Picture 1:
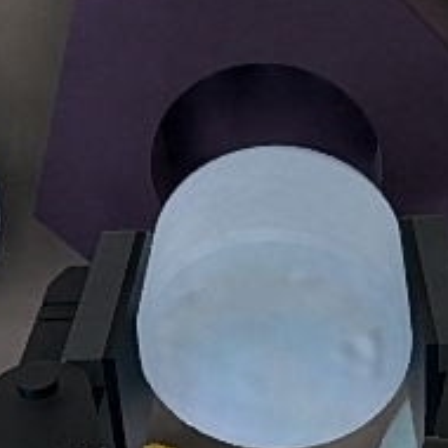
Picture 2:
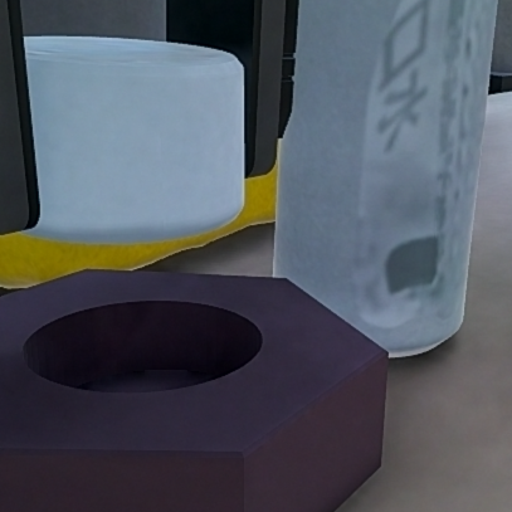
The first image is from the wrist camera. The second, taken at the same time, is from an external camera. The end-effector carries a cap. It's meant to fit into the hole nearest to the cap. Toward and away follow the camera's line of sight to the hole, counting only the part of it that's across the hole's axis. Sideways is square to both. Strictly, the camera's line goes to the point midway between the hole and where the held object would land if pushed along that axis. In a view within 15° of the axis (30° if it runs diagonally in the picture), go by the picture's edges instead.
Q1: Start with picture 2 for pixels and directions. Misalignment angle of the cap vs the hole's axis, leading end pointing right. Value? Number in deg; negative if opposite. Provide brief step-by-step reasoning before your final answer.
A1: Leading end at [123, 208]
20 mm back along its center line: [116, 83]
If it were straight, that would be at [117, 82]
The difference has a component of 1.9 px left
At about 7.13 px/mm, that's 1.9 / 7.13 = 0.3 mm
Its rear end leans asin(0.3 / 20) = 1° that way, so its leading end points right
=> +1
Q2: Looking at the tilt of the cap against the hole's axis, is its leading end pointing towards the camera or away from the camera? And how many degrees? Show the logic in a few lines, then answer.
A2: Leading end at [123, 208]
20 mm back along its center line: [116, 83]
If it were straight, that would be at [117, 82]
The difference has a component of 0.2 px towards the camera
At about 0.89 px/mm, that's 0.2 / 0.89 = 0.2 mm
Its rear end leans asin(0.2 / 20) = 1° that way, so its leading end points away from the camera
=> Away, 1 degree
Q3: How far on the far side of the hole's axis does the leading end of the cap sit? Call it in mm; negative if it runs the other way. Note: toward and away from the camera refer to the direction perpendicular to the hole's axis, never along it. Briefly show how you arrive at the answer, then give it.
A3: Picture 2: leading end at [123, 208], hole at [148, 341]
Picture 1: leading end at [277, 252], hole at [265, 170]
Let g be the gap along the axis, d the offset away from picture 2's camera, and s the offset to the right in picture 2
s ≈ -2.9 mm
In picture 2 it looks 21.6 mm out along the axis: 0.91 g + 0.41 d = 21.6
In picture 1 it looks 12.0 mm out along the axis: 0.49 g + 0.79 d - 0.37 s = 12.0
Solving: g = 24.3 mm, d = -1.2 mm
=> -1.2
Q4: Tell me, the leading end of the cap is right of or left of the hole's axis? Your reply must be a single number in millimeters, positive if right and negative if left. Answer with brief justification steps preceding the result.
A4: Leading end at [123, 208], hole at [148, 341]
Gap along the axis ≈ 24.3 mm
Pushed straight in, it lands at [130, 345]
Its miss has a component of 18.0 px left
Scale that way ≈ 6.27 px/mm
Offset = 18.0 / 6.27 = 2.9 mm
=> -2.9
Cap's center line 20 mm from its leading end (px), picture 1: [273, 331]
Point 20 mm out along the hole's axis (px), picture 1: [258, 235]
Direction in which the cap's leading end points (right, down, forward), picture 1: [0.06, -0.58, 0.81]
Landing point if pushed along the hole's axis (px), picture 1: [284, 172]
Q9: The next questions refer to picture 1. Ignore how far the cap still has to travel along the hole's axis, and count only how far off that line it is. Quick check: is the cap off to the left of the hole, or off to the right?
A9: It's off to the right.
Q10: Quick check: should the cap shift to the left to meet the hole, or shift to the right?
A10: It should shift to the left.
